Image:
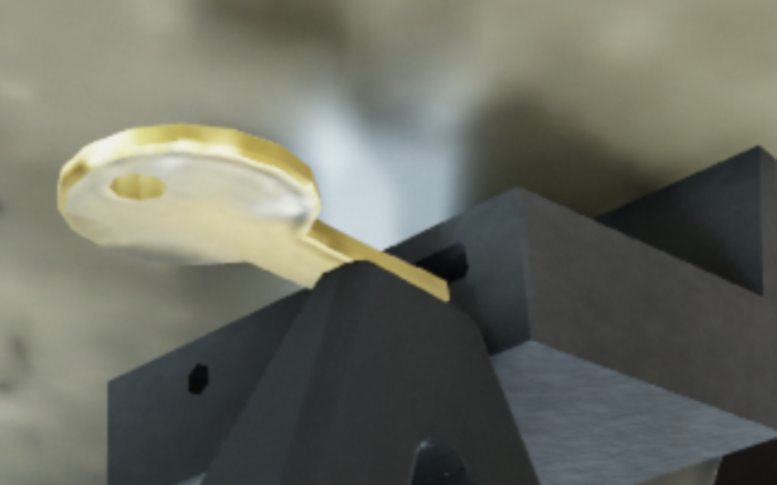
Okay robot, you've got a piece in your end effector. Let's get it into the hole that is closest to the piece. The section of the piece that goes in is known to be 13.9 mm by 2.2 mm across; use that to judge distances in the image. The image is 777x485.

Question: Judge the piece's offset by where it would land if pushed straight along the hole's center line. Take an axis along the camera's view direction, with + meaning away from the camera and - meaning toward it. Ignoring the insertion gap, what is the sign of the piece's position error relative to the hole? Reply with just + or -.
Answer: -

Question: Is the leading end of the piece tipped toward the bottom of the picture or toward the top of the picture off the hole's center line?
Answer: down

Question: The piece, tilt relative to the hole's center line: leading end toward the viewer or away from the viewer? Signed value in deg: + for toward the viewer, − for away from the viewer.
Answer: 1.3

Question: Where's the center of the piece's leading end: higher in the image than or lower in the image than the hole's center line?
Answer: lower

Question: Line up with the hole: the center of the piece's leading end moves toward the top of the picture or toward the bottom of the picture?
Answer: up

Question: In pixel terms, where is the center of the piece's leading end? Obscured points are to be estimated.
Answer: (423, 304)

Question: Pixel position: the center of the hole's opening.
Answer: (403, 286)

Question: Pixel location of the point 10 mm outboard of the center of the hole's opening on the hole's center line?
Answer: (321, 255)

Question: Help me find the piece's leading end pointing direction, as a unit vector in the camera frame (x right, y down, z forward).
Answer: [0.69, 0.33, 0.65]

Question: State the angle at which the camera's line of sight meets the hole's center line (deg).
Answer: 47.2 degrees

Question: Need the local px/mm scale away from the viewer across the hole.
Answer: 7.8

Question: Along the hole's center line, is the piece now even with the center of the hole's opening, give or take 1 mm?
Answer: no

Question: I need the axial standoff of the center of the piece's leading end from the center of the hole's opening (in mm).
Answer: 5.1 mm

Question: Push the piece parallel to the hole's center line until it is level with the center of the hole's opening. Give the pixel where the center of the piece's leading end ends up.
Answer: (464, 319)
